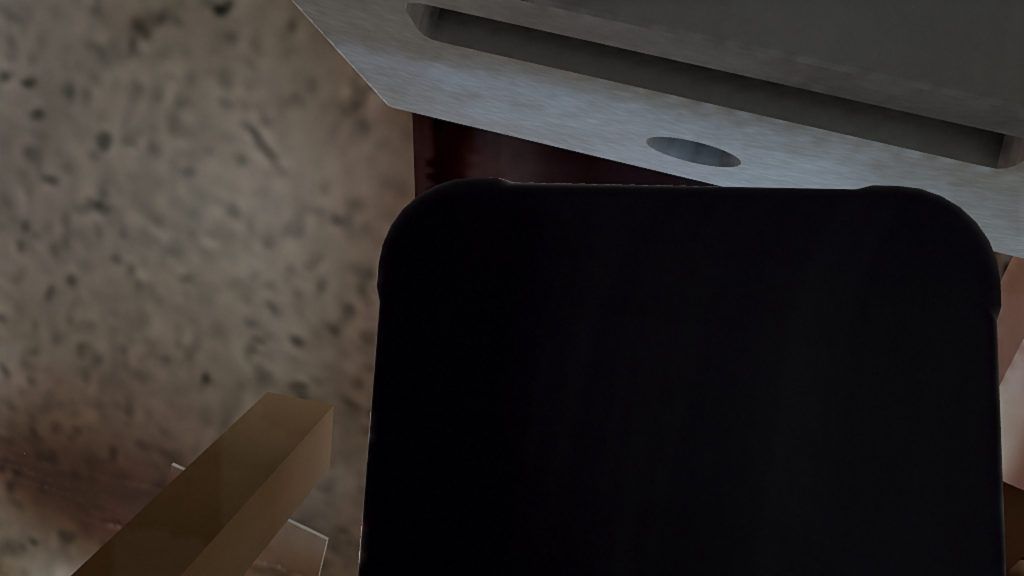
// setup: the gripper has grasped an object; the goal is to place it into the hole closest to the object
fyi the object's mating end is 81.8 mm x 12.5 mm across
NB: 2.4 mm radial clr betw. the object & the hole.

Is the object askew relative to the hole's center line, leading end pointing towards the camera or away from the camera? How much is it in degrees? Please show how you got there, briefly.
If it were straight, the object would be seen about 80° from end-on
It's seen about 73° from end-on
Its tail end leans 80 - 73 = 7° towards the camera, so its leading end points away from the camera
So: 7° away
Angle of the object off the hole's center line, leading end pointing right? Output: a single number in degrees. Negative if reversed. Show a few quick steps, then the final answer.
Leading end at (681, 187)
50 mm back along its center line: (671, 559)
If it were straight, that would be at (589, 541)
The difference has a component of 82.5 px right
At about 7.66 px/mm, that's 82.5 / 7.66 = 10.8 mm
Its tail end leans asin(10.8 / 50) = 12° that way, so its leading end points left
So: -12
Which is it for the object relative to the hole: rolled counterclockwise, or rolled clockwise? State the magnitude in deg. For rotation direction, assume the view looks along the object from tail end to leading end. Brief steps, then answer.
Across its leading end, its midline runs from (441, 182) to (934, 193)
Matched to the hole, that would run from (440, 182) to (933, 193)
So it's rolled about 0°
So: 0°
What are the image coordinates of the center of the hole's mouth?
(706, 86)
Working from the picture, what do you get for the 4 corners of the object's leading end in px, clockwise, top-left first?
(433, 169), (946, 180), (923, 205), (447, 194)
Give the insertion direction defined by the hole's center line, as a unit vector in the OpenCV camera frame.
[0.26, -0.96, 0.05]
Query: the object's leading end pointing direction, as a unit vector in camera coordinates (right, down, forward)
[0.06, -0.98, 0.20]
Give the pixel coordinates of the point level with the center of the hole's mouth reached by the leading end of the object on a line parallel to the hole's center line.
(707, 86)
